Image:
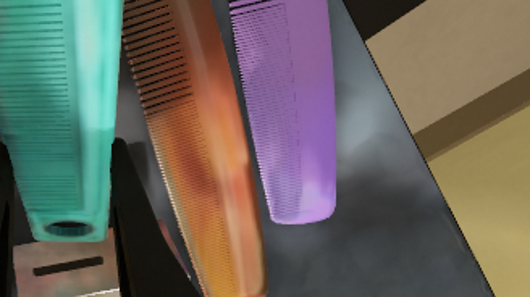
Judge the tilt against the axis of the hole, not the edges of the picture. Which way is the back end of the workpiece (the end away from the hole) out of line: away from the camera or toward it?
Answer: Toward it
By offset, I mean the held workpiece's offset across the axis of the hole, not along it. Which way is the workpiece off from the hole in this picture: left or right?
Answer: right
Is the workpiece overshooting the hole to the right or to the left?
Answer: right
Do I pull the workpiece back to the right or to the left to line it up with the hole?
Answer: left
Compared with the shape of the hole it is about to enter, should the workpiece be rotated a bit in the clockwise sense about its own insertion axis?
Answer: No
